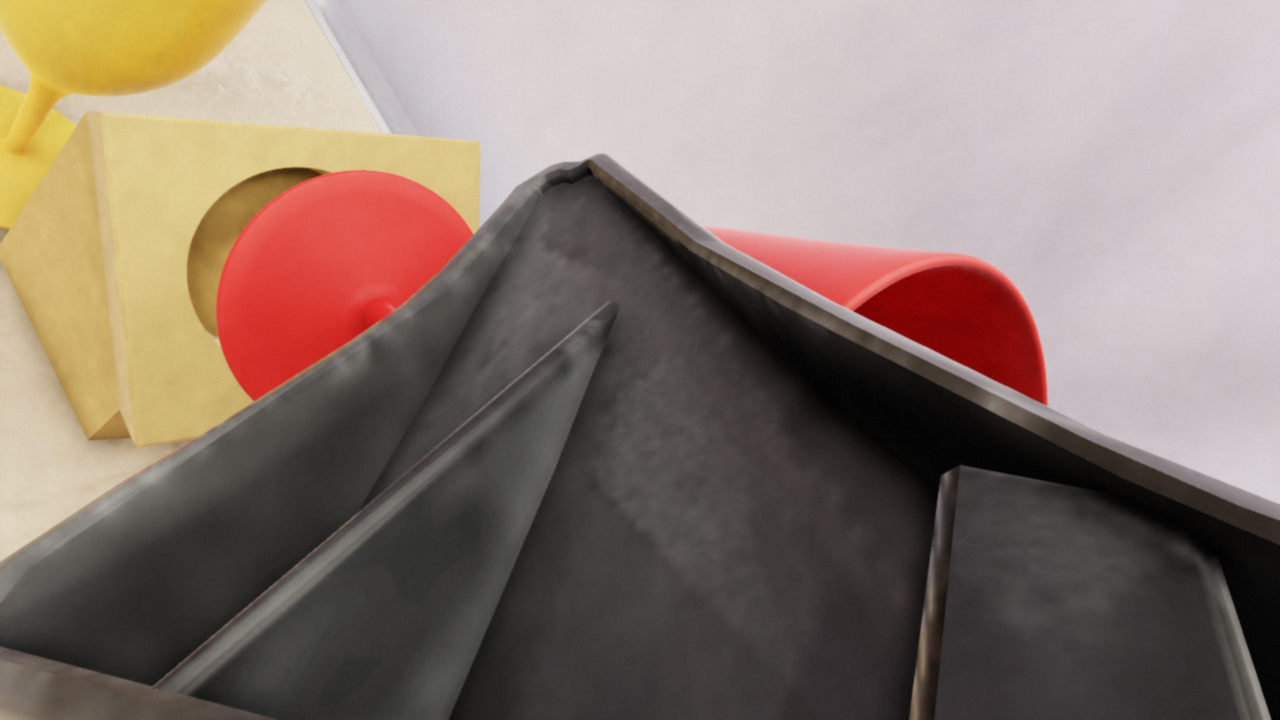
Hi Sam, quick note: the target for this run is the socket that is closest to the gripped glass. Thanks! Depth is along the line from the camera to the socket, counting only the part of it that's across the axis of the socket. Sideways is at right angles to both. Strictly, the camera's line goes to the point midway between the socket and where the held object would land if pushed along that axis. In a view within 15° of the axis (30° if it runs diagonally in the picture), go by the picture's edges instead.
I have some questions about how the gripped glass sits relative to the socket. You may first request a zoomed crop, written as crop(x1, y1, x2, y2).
crop(0, 20, 550, 570)
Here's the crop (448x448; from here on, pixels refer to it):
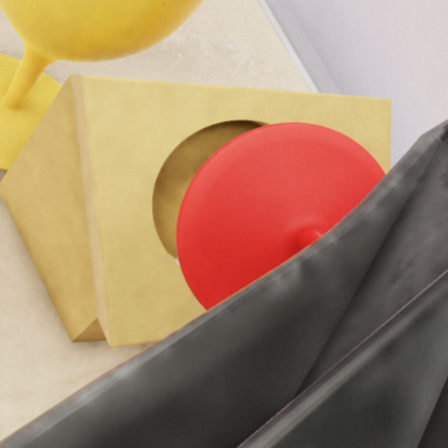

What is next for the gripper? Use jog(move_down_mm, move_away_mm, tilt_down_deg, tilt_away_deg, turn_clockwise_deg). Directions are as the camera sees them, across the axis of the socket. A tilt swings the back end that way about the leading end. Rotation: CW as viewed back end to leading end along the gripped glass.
jog(-0.4, 9.8, 0, -1, 0)

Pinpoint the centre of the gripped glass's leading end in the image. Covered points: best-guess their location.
(297, 234)

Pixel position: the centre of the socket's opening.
(250, 207)

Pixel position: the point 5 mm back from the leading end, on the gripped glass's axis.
(302, 237)

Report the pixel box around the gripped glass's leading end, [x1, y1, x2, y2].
[174, 122, 394, 338]

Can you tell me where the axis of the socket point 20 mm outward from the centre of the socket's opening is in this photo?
(264, 215)

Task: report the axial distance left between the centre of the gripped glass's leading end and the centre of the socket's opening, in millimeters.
82.7

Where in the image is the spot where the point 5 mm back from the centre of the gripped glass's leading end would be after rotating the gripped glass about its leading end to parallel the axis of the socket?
(302, 237)

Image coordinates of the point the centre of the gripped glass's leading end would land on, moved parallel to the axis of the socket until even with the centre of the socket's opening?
(229, 197)

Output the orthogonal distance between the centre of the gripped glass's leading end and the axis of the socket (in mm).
9.9
